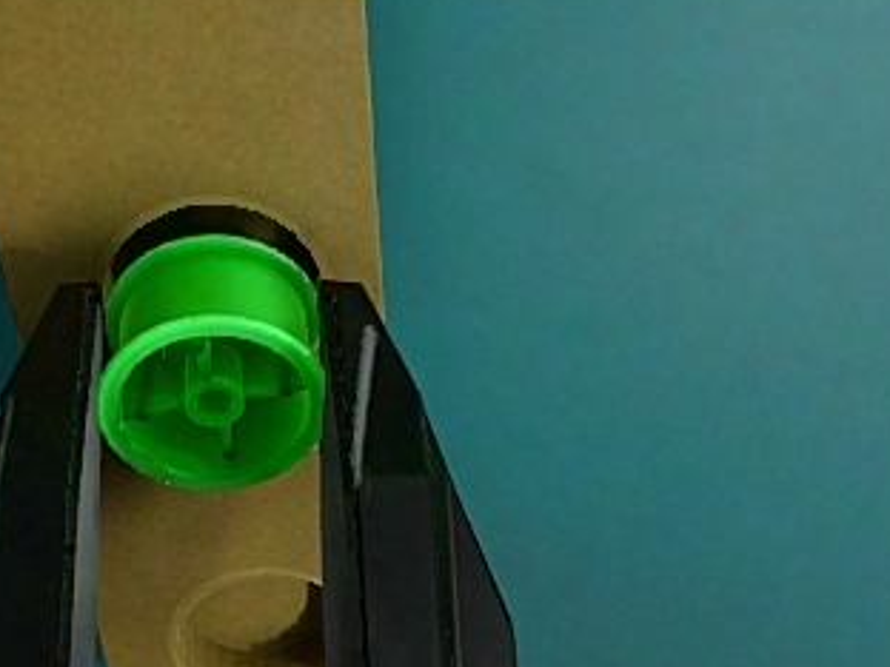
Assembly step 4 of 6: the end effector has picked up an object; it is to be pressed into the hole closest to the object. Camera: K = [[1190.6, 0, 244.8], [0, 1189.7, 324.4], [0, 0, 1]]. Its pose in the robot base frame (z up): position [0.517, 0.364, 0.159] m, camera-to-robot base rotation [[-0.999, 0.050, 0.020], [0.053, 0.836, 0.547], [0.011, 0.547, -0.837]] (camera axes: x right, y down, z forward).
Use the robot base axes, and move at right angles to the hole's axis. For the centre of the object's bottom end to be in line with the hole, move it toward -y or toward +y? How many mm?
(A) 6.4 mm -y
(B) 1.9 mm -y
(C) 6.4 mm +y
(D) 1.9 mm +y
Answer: B
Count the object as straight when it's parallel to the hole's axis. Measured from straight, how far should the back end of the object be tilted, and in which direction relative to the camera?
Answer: 5°, toward the camera
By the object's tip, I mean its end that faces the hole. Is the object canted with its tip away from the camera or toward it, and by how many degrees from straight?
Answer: Tip toward the camera, 5°
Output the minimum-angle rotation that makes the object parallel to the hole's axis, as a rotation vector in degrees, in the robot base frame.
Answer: [6, 0, 0]
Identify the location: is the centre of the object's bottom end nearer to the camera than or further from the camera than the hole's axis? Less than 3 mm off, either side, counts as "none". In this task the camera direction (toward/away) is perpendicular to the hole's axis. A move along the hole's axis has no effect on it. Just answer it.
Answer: none
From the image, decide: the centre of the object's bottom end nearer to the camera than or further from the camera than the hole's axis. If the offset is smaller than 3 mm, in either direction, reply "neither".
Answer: neither
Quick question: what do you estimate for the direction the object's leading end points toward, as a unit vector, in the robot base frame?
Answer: [0.01, -0.10, -1.00]
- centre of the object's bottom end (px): [214, 321]
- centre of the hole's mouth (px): [213, 302]
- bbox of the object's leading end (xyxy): [106, 233, 321, 401]
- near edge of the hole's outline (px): [216, 203]
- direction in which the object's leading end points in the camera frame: [-0.02, -0.62, 0.78]
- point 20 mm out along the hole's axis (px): [211, 400]
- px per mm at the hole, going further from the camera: 6.9
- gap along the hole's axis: 1.4 mm
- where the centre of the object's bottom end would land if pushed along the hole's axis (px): [214, 315]
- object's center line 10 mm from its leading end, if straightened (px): [213, 369]
